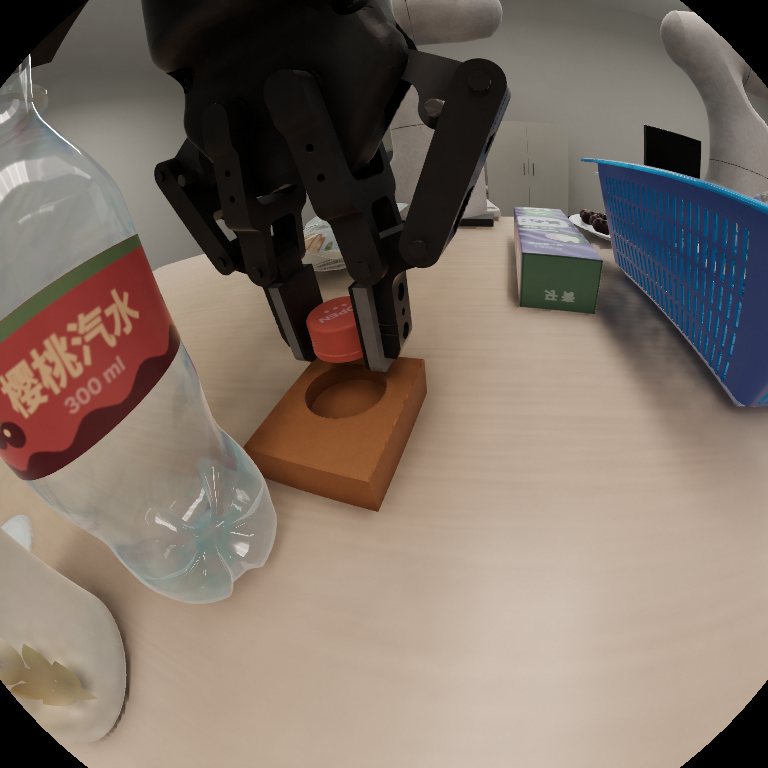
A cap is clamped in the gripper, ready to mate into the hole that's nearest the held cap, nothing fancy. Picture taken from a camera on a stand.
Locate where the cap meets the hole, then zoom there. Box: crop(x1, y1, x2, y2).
crop(240, 250, 440, 450)
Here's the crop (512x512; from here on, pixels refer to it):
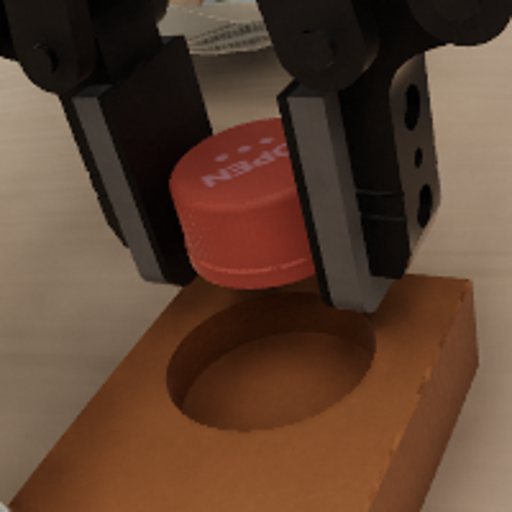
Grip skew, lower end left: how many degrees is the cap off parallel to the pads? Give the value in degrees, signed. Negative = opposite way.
0
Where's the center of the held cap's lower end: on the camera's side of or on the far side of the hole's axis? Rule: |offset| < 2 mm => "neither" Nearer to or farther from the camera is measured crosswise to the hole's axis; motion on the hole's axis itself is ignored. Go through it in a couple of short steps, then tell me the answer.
Lower end at (275, 234), hole at (269, 355)
Gap along the axis ≈ 14.5 mm
Pushed straight in, it lands at (292, 305)
Its miss has a component of 42.4 px away from the camera
Scale that way ≈ 3.5 px/mm
Offset = 42.4 / 3.5 = 12.1 mm
=> far side
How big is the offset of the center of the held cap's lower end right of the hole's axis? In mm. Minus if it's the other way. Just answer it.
5.8
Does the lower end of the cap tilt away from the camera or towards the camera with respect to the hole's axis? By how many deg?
away, 3°
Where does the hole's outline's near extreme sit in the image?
(285, 426)
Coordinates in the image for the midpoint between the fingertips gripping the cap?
(269, 231)
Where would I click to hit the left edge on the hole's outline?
(165, 382)
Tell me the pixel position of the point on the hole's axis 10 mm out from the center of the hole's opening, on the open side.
(255, 305)
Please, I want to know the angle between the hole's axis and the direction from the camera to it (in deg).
53°
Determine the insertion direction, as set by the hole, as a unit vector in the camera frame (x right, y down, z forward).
[0.14, 0.77, 0.62]
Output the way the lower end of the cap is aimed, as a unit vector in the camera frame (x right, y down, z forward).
[0.15, 0.74, 0.65]
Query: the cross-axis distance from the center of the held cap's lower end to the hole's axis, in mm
13.4 mm
